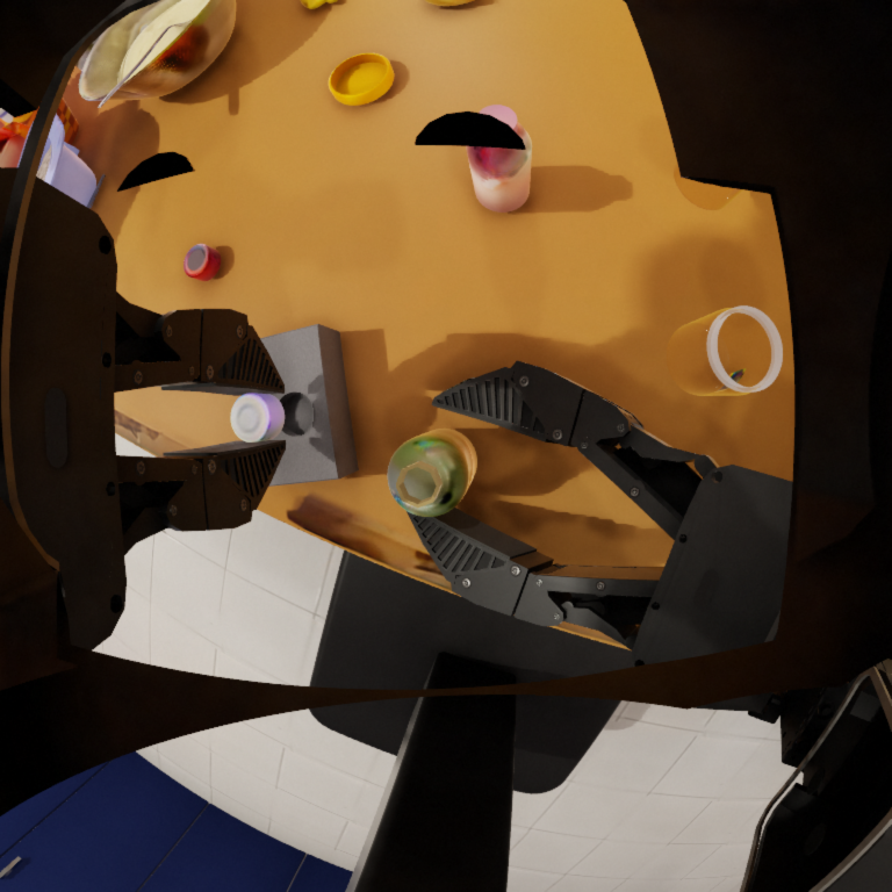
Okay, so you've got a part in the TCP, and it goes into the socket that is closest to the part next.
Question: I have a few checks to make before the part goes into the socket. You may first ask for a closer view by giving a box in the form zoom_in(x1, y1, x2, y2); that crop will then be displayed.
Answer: zoom_in(230, 350, 350, 470)
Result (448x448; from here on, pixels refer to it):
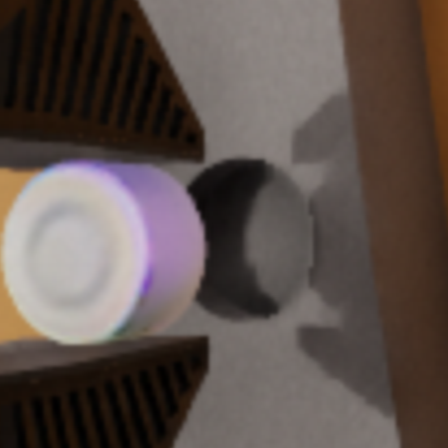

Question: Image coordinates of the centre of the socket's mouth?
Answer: [241, 240]

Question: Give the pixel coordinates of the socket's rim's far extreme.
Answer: [171, 245]

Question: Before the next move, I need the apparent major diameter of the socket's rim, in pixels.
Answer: 165 px

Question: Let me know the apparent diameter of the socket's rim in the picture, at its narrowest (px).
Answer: 143 px

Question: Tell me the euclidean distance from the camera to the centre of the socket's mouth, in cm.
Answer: 24.1 cm

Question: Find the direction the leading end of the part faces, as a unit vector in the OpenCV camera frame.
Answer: [0.13, -0.09, 0.99]

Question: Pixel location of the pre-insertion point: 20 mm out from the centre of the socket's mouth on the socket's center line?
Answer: [171, 245]

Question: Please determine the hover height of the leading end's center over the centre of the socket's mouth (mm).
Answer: 25.1 mm

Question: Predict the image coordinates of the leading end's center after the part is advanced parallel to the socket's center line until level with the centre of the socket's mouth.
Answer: [224, 242]

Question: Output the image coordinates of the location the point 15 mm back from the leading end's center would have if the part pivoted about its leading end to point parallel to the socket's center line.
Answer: [70, 255]

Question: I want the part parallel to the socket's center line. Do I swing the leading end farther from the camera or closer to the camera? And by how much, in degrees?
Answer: Closer, 1°

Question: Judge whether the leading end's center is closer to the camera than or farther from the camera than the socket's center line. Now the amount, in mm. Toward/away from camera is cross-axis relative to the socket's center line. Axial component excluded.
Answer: Farther, 2.9 mm

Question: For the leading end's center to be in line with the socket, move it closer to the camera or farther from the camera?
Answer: Closer
